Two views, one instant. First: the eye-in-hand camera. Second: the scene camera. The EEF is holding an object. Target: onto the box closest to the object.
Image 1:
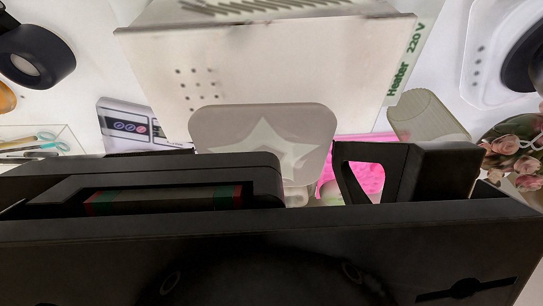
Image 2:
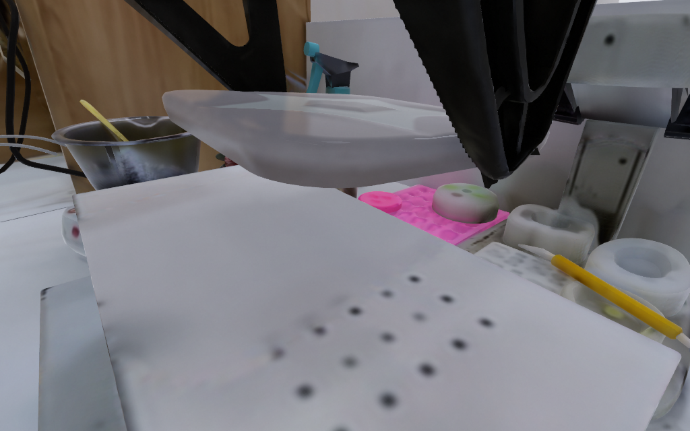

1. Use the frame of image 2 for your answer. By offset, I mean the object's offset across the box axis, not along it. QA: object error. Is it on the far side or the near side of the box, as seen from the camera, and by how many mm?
Far side, 7.3 mm
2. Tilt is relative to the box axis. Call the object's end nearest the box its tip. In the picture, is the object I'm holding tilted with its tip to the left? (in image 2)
Yes
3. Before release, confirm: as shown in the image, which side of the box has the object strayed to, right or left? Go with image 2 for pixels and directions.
Right
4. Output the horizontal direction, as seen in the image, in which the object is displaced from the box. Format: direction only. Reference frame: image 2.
right
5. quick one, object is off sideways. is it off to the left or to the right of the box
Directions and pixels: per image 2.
to the right
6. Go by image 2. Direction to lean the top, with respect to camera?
Toward the camera.
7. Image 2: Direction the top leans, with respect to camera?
Away from the camera.
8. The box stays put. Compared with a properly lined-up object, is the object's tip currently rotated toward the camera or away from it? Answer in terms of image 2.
The tip is rotated 2° toward the camera.
